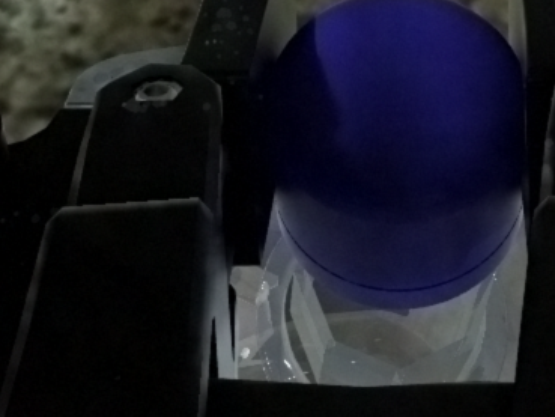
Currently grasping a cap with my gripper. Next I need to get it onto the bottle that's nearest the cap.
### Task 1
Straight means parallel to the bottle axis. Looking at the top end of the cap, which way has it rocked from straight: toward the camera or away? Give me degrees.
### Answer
Away from the camera, 11.7°
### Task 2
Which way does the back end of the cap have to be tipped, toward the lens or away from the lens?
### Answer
Toward the lens
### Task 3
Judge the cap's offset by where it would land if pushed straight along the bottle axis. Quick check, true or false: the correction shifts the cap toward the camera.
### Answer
True
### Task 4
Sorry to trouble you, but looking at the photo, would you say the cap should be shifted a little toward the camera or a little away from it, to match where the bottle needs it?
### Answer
toward
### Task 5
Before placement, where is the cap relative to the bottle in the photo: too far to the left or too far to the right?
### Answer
It's too far to the left.
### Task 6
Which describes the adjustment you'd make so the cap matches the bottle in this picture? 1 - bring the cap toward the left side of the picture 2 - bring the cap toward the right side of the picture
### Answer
2
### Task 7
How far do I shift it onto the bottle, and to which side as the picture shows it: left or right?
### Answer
2 mm to the right
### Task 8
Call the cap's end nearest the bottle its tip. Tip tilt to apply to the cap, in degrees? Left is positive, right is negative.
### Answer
+9.6°
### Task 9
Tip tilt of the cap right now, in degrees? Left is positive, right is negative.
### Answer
-9.6°
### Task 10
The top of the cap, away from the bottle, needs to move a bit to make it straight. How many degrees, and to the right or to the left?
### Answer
9.6° to the right
